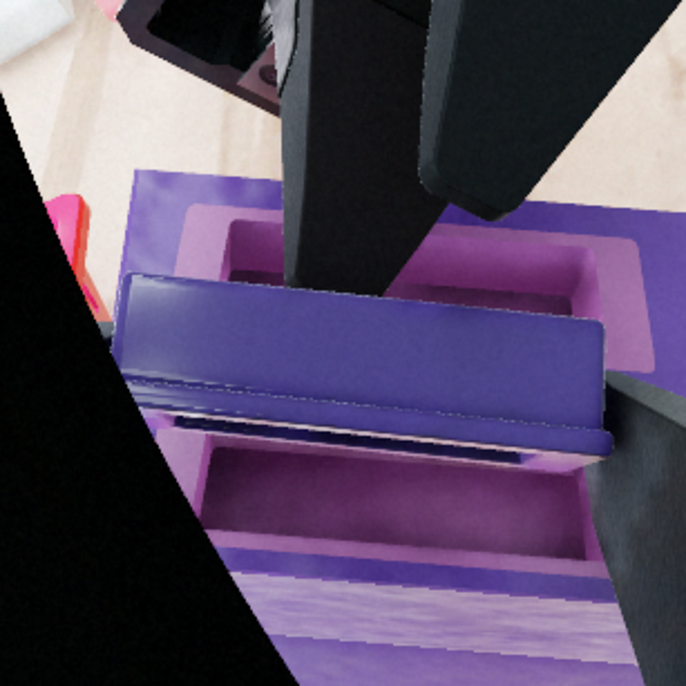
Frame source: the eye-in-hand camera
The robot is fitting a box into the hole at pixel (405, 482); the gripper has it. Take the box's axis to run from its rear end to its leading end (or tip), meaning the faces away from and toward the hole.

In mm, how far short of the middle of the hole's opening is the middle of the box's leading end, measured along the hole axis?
24.2 mm
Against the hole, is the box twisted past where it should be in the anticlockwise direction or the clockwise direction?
clockwise
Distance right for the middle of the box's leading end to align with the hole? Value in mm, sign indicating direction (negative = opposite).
10.4
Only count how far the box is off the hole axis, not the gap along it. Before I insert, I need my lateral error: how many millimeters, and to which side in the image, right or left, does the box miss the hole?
10.4 mm, left
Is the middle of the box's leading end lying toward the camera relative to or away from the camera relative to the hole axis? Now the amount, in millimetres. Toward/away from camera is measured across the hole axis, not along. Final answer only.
Away, 2.0 mm
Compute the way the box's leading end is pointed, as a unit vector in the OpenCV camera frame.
[0.01, 0.36, 0.93]
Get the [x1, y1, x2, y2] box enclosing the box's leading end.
[126, 311, 568, 472]
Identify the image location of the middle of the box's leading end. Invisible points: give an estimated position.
[350, 390]
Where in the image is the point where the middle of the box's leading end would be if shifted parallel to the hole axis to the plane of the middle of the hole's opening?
[339, 447]
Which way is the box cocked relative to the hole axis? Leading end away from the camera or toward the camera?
Away
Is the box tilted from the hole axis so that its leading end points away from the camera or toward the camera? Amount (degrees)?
Away, 14 degrees
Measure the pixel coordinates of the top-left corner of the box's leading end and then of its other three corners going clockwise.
[142, 311], [568, 356], [564, 472], [126, 425]
